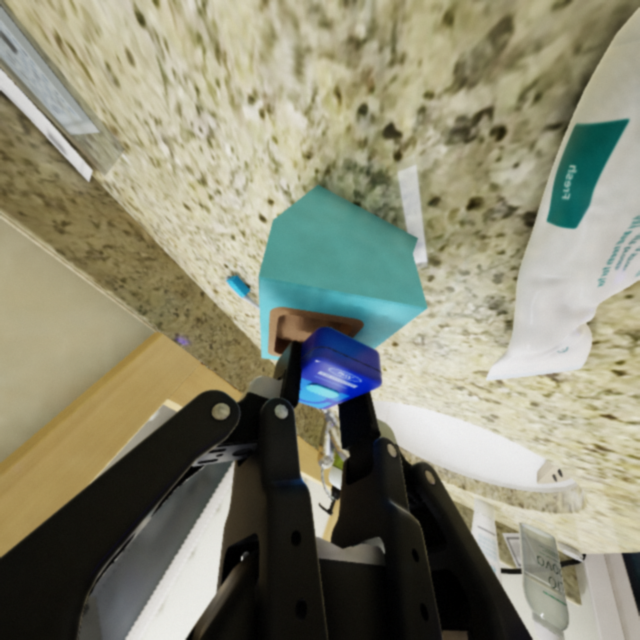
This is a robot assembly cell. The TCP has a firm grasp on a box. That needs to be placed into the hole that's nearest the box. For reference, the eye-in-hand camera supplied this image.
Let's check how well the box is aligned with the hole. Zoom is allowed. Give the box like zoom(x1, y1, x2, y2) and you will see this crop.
zoom(190, 260, 390, 460)
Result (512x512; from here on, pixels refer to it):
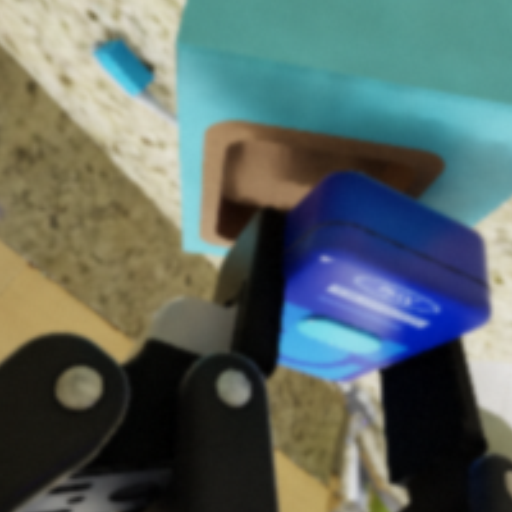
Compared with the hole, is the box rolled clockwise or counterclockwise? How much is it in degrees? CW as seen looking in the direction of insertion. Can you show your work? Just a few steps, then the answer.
Across its leading end, its midline runs from (272, 223) to (412, 283)
Matched to the hole, that would run from (264, 235) to (424, 274)
So it's rolled about 17° clockwise
Answer: clockwise, 17 degrees
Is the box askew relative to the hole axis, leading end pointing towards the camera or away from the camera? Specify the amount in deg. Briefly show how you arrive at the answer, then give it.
If it were straight, the box would be seen about 71° from end-on
It's seen about 59° from end-on
Its rear end leans 71 - 59 = 12° towards the camera, so its leading end points away from the camera
Answer: away, 12 degrees
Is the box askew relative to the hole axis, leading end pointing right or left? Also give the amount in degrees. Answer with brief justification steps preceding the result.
Leading end at (345, 255)
10 mm back along its center line: (341, 295)
If it were straight, that would be at (344, 299)
The difference has a component of 3.9 px left
At about 4.58 px/mm, that's 3.9 / 4.58 = 0.9 mm
Its rear end leans asin(0.9 / 10) = 5° that way, so its leading end points right
Answer: right, 5 degrees
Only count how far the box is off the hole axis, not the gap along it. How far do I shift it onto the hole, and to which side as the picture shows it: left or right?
10.8 mm to the left
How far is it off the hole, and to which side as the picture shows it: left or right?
10.8 mm to the right
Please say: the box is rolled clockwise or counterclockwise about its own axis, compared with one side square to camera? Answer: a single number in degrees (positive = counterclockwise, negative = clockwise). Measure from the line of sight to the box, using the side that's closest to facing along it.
-29
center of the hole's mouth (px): (302, 209)
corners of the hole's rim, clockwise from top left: (226, 135), (425, 166), (350, 255), (214, 239)
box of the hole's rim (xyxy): [214, 135, 425, 255]
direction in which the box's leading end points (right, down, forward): [0.12, -0.74, 0.66]
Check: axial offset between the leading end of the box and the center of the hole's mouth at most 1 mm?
no
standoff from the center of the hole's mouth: 10.9 mm
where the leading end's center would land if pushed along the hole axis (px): (347, 211)
